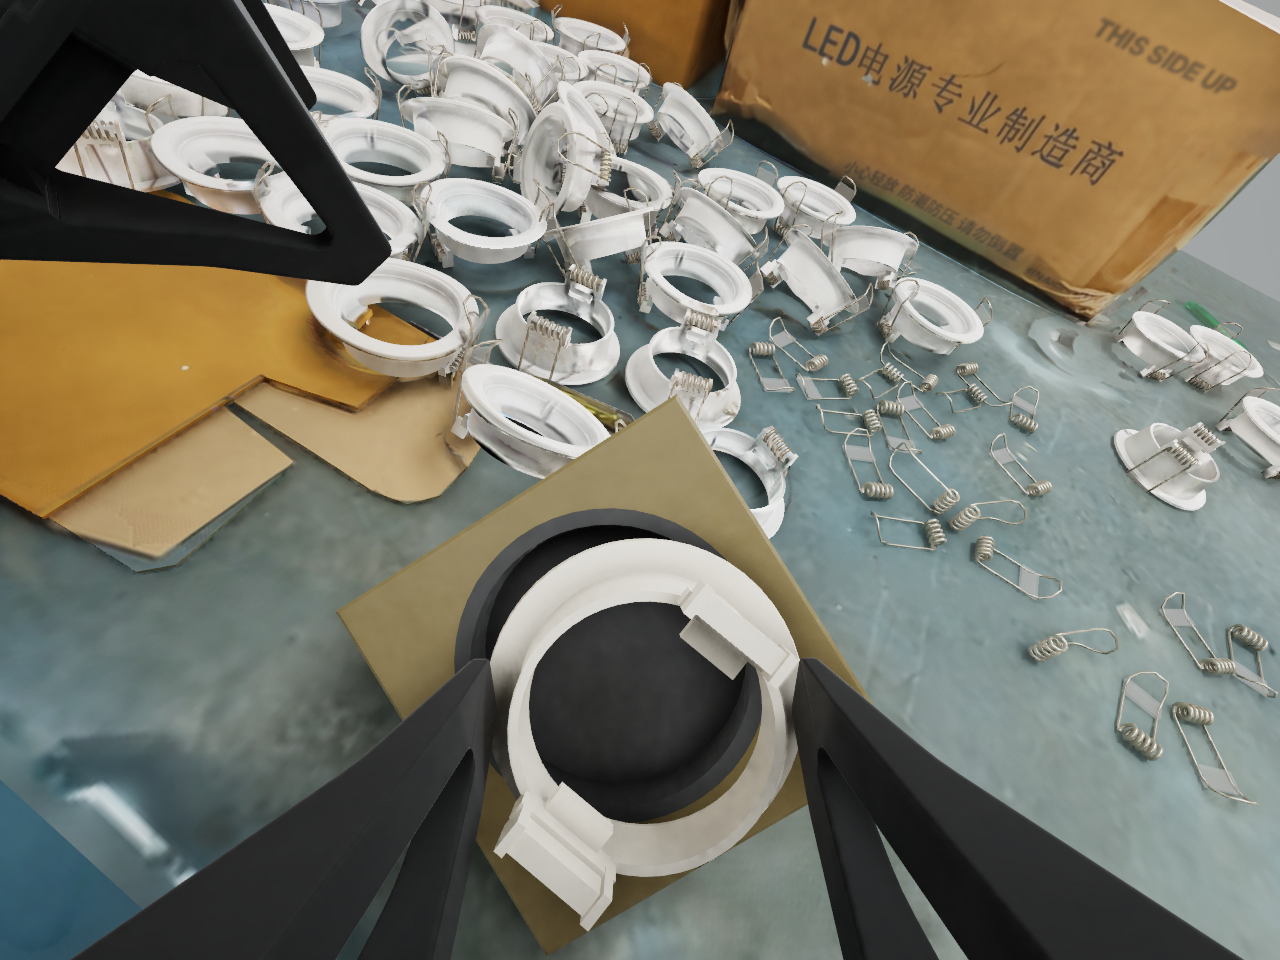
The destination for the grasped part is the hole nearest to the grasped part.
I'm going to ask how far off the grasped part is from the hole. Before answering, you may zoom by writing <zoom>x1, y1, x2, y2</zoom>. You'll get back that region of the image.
<zoom>240, 330, 870, 960</zoom>
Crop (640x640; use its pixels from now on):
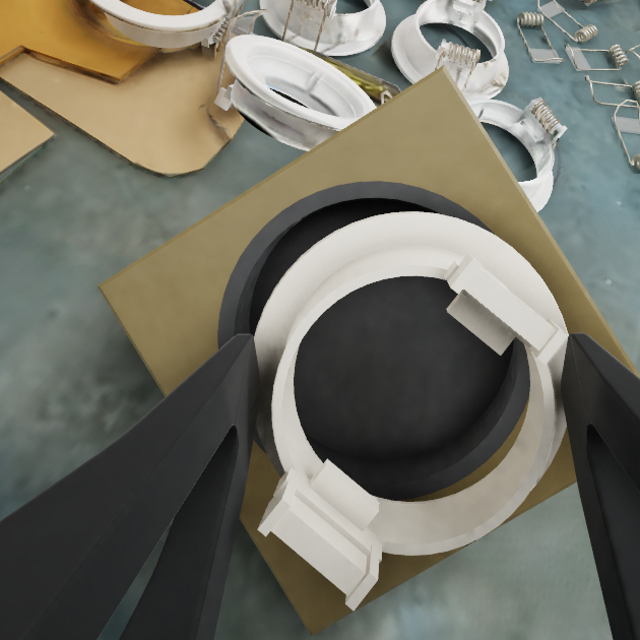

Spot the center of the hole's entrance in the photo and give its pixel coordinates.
(375, 341)

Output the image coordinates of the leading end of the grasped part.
(411, 372)

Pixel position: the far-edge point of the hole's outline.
(344, 480)

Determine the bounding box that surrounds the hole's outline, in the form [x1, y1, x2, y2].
[234, 198, 520, 484]

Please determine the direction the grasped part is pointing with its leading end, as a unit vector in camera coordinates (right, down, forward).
[-0.01, 0.06, 1.00]

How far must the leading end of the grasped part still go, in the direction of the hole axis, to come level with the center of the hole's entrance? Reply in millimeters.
14.0 mm

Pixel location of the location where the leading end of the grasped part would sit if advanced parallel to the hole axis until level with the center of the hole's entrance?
(414, 347)

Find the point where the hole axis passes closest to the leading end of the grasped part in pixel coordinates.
(367, 366)

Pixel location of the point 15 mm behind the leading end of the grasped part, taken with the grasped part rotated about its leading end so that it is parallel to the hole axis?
(407, 408)

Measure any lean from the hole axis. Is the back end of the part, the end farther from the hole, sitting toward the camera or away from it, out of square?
Toward the camera

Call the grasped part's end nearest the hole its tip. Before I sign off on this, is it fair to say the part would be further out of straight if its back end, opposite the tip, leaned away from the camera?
No

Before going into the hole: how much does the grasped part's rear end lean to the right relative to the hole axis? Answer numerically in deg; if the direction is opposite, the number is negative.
3

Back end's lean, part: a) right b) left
a
